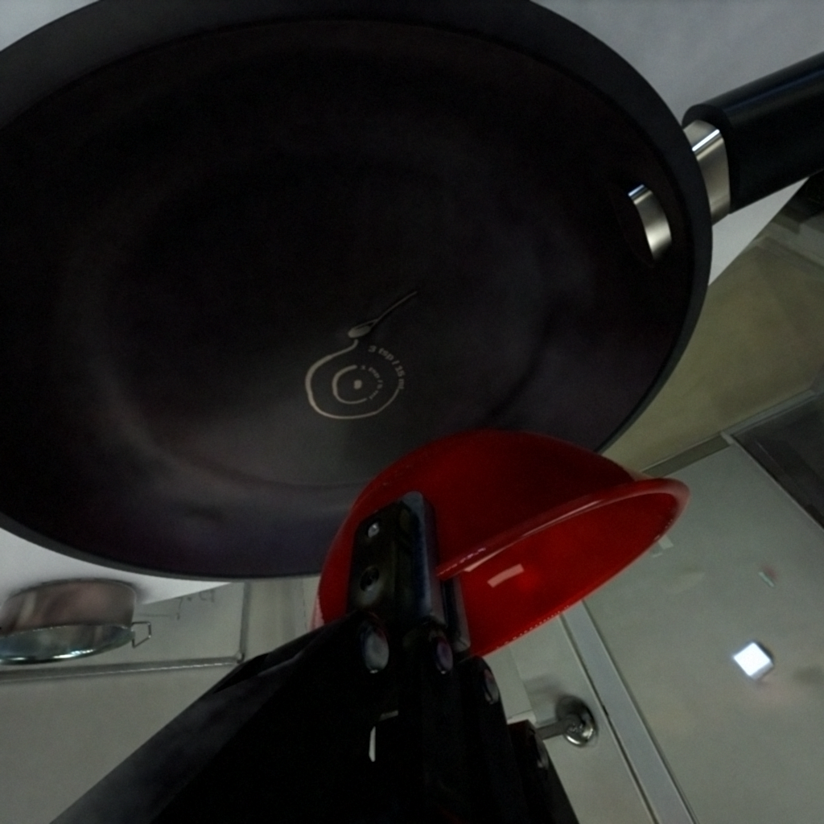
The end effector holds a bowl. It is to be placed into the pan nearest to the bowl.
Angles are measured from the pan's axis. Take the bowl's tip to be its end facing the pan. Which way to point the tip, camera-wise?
Toward the camera.
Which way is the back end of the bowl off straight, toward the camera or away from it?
Toward the camera, by 3°.
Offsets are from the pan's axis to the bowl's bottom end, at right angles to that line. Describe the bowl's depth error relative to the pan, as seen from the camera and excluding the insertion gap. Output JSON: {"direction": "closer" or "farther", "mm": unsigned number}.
{"direction": "farther", "mm": 13.2}
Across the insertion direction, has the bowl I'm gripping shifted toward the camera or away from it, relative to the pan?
It has shifted away from the camera.
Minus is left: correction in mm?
-22.2 mm
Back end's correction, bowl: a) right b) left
b
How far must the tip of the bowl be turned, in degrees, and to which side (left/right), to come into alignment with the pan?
8 degrees, right
